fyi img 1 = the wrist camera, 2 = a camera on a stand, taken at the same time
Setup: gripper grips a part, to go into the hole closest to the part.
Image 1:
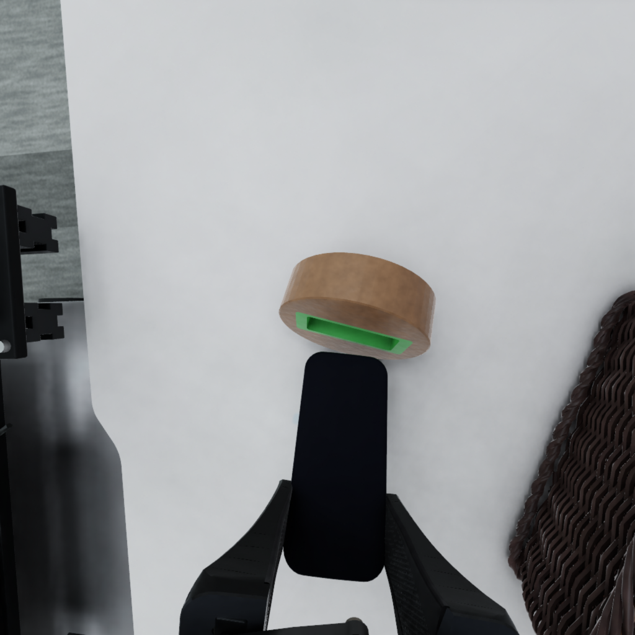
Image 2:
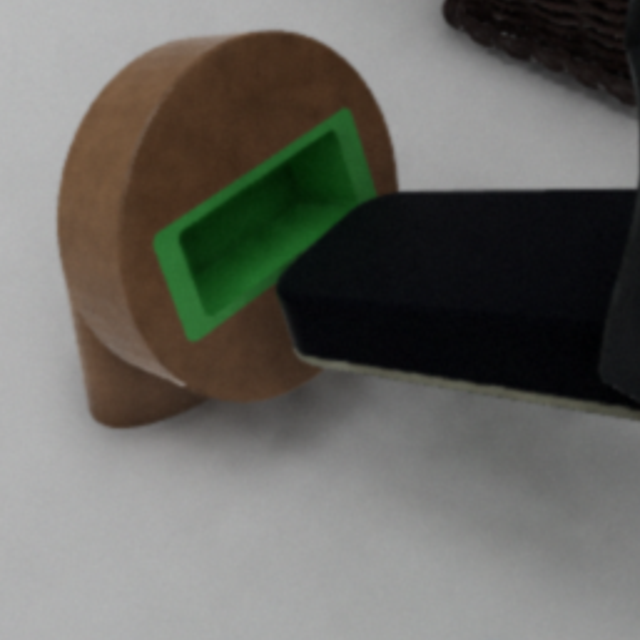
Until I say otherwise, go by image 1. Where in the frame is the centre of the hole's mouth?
[350, 334]
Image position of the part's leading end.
[345, 356]
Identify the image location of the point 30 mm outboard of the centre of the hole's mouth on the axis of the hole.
[339, 382]
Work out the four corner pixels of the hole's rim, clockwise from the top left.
[306, 316], [400, 340], [390, 350], [306, 329]
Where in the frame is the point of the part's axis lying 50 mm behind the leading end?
[340, 440]
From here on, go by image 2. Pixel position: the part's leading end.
[324, 271]
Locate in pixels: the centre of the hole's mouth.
[273, 220]
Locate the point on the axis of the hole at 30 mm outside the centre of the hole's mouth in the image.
[372, 236]
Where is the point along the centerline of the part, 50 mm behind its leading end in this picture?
[540, 287]
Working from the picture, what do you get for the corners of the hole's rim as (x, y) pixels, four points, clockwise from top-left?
[175, 235], [335, 126], [359, 207], [207, 320]
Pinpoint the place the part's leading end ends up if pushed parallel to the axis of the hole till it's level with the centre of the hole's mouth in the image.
[292, 264]
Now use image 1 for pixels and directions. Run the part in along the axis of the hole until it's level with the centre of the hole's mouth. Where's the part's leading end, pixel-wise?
[349, 341]
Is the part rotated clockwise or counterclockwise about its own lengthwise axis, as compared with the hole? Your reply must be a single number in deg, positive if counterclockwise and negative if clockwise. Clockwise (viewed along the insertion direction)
-1
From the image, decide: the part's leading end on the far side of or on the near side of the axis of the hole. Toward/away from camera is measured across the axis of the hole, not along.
far side
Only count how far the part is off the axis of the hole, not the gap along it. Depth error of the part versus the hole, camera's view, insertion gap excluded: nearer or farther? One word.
farther
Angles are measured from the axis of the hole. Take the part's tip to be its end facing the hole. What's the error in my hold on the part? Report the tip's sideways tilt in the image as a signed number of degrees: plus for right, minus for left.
-9°
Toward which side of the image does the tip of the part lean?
Left
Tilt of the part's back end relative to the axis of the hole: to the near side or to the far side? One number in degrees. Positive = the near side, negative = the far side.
1
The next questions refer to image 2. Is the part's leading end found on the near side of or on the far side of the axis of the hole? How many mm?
far side, 9 mm
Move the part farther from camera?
No
